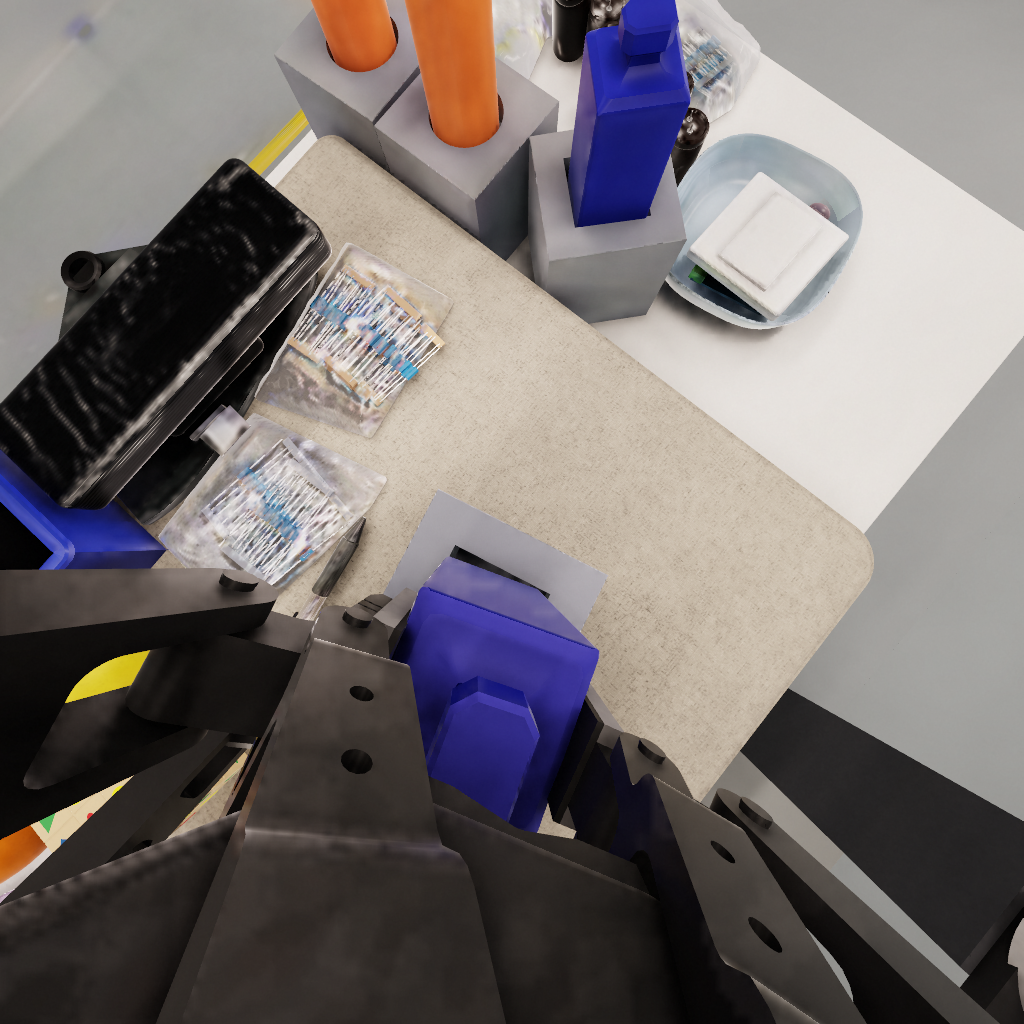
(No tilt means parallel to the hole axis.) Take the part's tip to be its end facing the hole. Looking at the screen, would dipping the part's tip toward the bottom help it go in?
Yes
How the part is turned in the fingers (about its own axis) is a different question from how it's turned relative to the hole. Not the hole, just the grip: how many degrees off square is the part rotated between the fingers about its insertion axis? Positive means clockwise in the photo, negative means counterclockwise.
-4.9°
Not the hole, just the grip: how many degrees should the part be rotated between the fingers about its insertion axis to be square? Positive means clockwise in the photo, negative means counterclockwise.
4.9°
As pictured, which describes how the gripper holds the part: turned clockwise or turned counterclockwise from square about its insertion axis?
It's held turned counterclockwise from square.
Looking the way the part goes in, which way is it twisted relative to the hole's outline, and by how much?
Counterclockwise, 5.9°
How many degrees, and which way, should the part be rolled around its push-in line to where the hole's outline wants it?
5.9° clockwise.
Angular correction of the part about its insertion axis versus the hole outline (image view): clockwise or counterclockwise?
clockwise
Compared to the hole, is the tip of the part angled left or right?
Left.
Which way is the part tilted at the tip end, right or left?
Left
